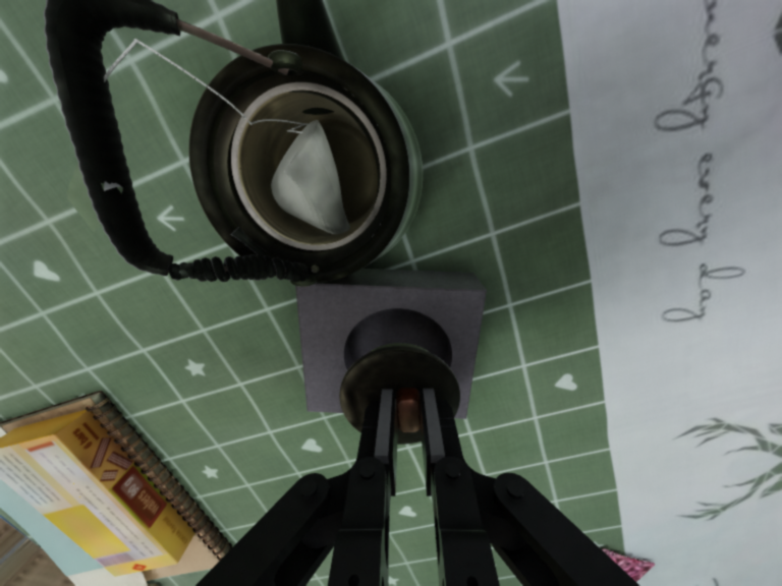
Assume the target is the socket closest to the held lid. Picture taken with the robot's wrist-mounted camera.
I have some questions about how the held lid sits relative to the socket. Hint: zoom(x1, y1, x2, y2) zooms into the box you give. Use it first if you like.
zoom(350, 280, 530, 460)
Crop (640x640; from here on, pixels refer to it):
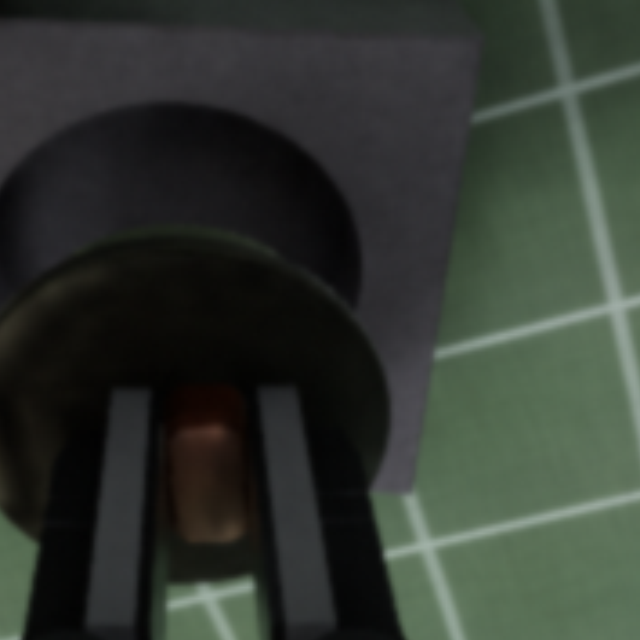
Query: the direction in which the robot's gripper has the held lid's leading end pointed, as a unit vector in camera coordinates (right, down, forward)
[0.02, -0.38, 0.92]
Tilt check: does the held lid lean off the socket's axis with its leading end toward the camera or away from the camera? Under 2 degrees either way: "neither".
neither
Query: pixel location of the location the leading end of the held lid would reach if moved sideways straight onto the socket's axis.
(167, 319)
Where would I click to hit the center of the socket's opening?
(168, 277)
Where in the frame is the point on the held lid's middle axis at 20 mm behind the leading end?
(175, 463)
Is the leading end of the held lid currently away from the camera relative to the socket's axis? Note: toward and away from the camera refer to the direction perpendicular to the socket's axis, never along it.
Yes
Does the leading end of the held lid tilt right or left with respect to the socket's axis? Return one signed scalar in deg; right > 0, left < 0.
-1
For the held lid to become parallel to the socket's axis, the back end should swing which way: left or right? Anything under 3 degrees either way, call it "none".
none
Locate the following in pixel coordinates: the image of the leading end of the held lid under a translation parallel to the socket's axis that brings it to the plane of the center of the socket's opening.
(174, 318)
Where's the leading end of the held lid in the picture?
(174, 363)
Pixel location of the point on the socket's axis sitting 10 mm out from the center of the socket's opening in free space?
(167, 315)
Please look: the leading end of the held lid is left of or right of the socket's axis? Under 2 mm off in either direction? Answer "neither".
neither
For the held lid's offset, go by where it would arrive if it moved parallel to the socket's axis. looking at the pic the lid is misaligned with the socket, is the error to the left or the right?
to the right
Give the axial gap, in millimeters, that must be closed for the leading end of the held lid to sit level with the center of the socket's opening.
11 mm
